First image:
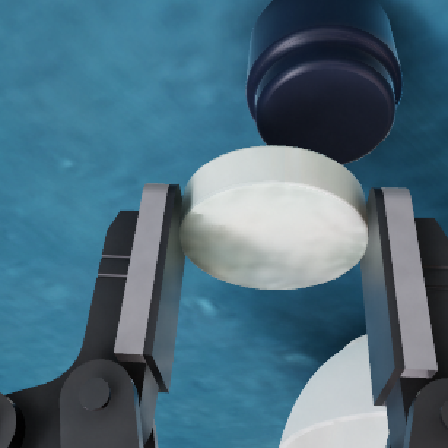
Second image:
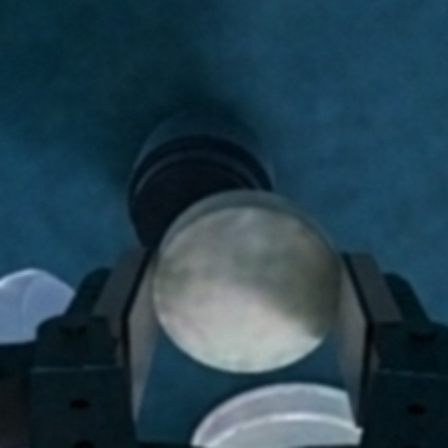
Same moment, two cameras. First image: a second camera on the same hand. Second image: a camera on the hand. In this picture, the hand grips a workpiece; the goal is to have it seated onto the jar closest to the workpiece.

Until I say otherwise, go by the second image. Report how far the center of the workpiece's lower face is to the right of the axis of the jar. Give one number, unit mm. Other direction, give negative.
12

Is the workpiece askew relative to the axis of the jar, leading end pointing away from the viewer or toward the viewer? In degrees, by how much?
away, 4 degrees

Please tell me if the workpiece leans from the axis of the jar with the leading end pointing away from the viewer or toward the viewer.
away

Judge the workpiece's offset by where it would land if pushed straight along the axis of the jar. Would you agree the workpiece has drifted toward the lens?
Yes

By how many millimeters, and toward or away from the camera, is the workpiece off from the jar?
3 mm toward the camera.
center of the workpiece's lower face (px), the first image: (272, 205)
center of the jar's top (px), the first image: (324, 120)
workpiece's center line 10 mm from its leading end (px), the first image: (271, 243)
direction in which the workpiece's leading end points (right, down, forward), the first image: [0.08, -0.78, 0.62]
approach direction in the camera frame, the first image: [0.10, -0.73, 0.68]
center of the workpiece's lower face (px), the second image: (247, 273)
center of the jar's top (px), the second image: (198, 223)
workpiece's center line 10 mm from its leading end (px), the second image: (247, 294)
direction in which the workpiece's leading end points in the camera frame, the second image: [-0.01, -0.18, 0.98]
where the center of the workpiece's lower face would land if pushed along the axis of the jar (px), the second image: (247, 218)
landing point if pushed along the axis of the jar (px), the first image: (273, 126)

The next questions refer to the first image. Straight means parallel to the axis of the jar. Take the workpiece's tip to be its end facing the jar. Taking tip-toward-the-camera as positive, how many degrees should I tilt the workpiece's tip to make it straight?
-4 degrees

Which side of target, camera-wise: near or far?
Far.

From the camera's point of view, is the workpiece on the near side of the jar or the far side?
The far side.
